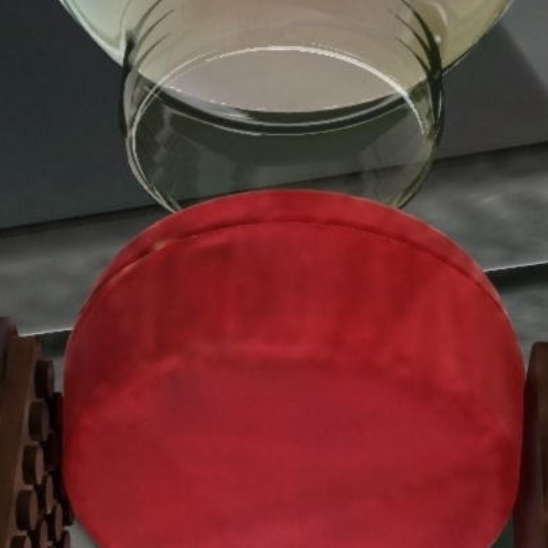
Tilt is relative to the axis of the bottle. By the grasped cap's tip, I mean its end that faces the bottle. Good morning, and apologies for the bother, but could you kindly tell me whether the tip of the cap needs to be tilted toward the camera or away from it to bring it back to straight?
Toward
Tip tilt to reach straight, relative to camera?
9.1° toward the camera.
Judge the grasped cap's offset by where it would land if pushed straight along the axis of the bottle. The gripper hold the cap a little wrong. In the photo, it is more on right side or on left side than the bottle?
Right side
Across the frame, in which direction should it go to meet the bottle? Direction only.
left
